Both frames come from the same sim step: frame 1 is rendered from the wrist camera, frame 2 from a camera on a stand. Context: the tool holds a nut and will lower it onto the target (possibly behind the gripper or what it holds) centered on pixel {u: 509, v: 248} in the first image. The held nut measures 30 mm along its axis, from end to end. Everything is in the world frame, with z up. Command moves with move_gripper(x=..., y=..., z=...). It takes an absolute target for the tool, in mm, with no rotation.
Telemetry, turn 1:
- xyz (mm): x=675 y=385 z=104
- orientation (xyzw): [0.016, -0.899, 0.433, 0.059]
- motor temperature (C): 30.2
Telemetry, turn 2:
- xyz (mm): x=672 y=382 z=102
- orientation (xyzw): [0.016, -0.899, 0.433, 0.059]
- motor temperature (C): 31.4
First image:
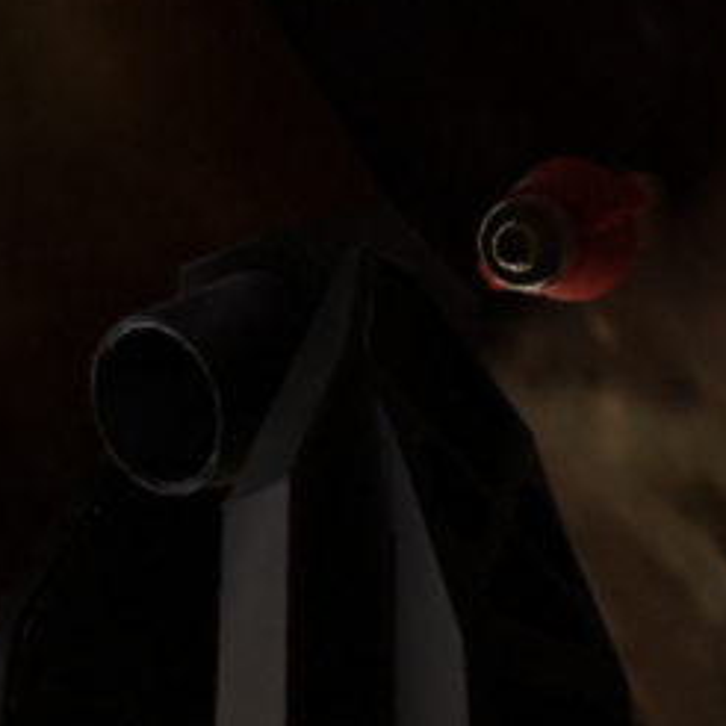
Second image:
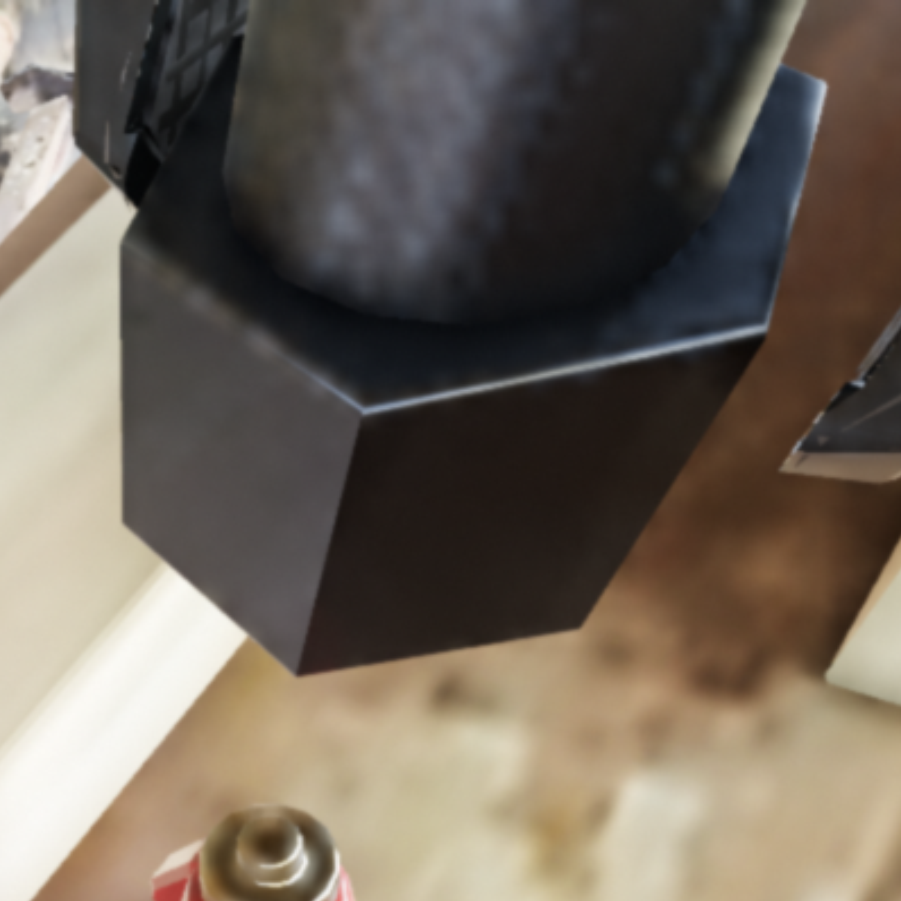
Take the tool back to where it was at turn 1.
move_gripper(x=675, y=385, z=104)
